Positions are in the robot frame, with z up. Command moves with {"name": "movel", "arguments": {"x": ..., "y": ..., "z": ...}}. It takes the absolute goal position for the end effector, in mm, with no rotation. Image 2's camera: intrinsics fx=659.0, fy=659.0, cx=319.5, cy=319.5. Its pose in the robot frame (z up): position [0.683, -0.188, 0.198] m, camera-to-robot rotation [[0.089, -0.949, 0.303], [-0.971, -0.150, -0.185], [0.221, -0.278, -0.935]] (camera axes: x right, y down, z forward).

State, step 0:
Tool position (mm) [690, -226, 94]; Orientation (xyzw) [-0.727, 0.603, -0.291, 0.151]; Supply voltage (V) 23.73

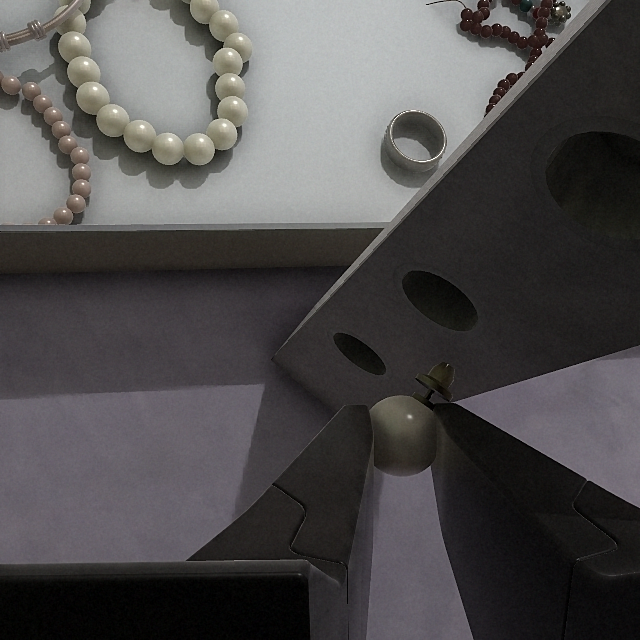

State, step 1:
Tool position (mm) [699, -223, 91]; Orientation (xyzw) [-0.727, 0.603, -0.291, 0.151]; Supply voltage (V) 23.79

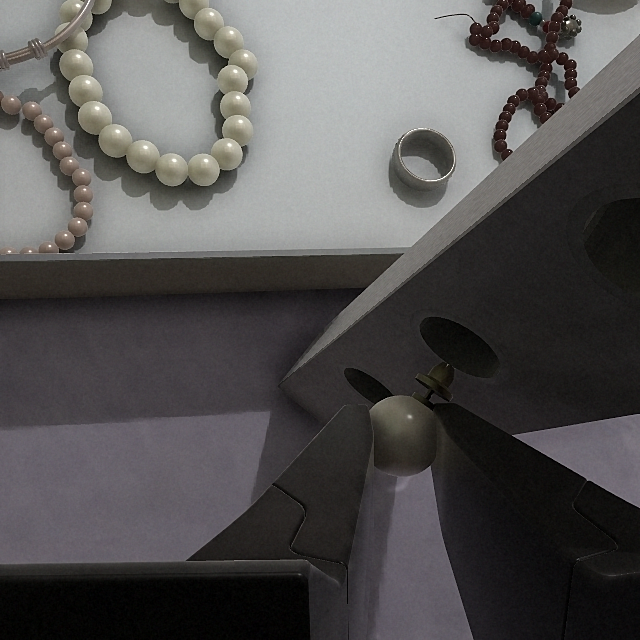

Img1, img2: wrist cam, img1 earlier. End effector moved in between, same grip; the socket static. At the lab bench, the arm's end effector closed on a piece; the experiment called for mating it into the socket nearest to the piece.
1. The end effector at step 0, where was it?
[690, -226, 94]

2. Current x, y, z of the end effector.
[699, -223, 91]
